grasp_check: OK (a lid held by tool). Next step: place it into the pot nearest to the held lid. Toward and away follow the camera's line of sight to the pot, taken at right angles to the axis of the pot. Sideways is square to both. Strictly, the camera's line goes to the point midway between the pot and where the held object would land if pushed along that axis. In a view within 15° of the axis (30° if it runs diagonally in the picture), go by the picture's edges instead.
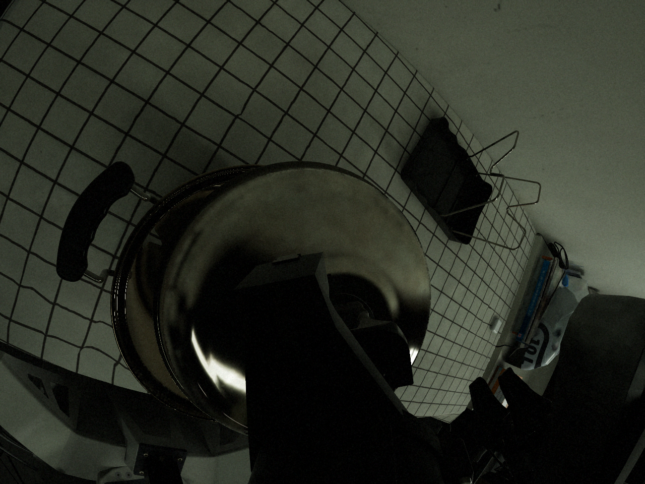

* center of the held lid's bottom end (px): (308,314)
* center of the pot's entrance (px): (257,311)
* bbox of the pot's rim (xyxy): [114, 168, 366, 419]
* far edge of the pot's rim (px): (331,372)
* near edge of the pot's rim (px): (152,212)
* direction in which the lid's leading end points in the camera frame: [-0.42, -0.09, 0.90]
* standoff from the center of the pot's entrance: 36.0 mm
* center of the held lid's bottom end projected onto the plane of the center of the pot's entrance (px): (286,298)

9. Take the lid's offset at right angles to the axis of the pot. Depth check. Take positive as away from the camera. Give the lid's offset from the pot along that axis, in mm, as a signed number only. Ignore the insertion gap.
+12.3

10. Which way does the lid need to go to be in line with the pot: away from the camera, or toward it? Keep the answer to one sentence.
It needs to go toward the camera.

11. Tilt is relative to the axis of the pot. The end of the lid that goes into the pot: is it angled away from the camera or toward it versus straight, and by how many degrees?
Away from the camera, 8.5°
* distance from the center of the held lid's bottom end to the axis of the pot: 27.2 mm
